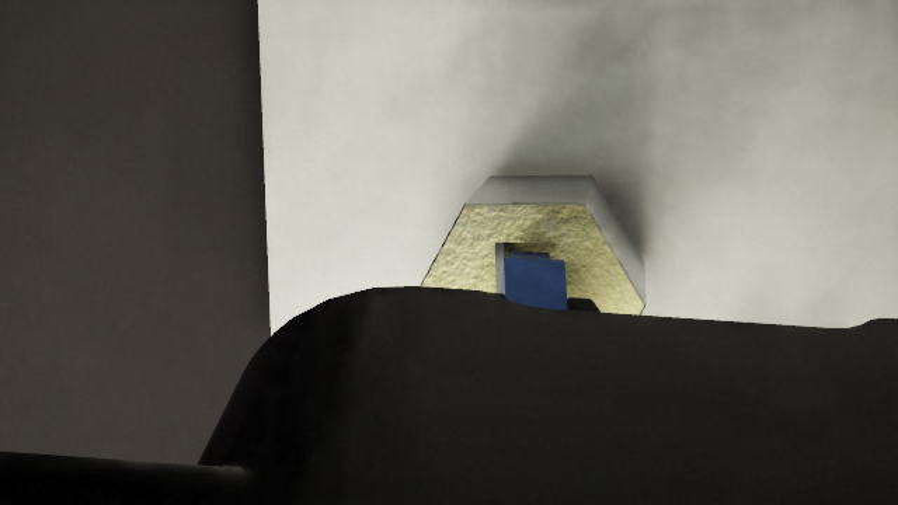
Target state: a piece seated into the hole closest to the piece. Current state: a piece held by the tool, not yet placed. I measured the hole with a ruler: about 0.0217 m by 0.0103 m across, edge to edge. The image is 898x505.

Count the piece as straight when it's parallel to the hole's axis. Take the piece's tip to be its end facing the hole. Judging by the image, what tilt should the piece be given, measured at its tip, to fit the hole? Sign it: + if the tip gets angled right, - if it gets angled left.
8.9°
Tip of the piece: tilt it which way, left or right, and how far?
8.9° to the right
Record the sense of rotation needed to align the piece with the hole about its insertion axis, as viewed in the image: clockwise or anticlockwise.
anticlockwise
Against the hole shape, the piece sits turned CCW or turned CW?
CW
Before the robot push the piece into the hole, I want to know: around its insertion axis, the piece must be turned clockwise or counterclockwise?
Counterclockwise
